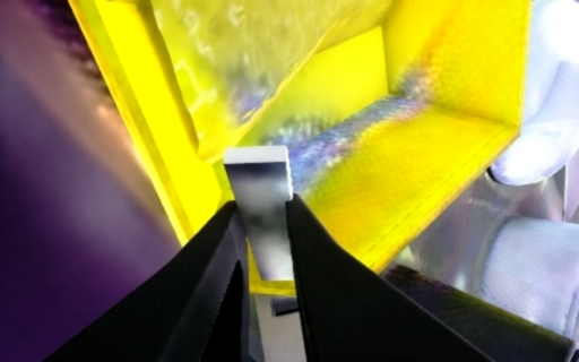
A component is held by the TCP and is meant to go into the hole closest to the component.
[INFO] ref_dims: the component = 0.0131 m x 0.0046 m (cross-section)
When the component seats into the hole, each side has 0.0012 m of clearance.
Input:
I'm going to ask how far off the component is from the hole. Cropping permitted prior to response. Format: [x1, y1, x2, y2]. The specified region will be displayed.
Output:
[200, 160, 380, 340]
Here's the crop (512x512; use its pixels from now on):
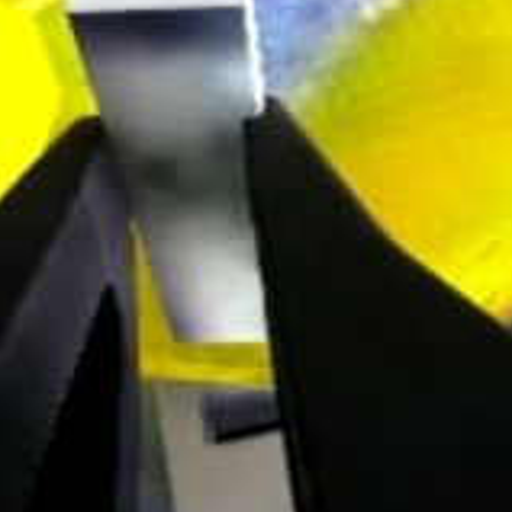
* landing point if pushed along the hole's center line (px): (245, 379)
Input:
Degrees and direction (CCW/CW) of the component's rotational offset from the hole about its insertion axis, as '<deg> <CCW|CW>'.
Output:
12 CW
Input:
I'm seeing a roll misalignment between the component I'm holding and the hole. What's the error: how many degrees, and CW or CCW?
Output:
12° CW
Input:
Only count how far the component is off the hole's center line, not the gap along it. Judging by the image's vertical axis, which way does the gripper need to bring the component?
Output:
Down
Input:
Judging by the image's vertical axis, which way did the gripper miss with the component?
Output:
Up
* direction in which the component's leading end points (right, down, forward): [0.08, 0.64, 0.77]
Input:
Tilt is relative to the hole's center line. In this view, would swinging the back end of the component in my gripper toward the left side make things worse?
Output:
Yes
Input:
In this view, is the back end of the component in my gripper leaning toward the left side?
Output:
Yes
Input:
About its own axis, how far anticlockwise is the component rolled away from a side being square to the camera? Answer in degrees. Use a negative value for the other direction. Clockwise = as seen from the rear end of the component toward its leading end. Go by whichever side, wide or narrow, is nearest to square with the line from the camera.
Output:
-13
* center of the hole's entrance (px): (257, 408)
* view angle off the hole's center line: 10 degrees
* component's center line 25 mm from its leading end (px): (206, 205)
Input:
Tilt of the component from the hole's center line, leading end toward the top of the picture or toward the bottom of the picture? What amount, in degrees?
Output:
11 degrees down
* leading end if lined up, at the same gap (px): (246, 357)
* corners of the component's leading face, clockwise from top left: (175, 305), (290, 303), (290, 341), (172, 343)
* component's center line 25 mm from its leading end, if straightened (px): (215, 253)
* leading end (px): (232, 323)
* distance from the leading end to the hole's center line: 4 mm
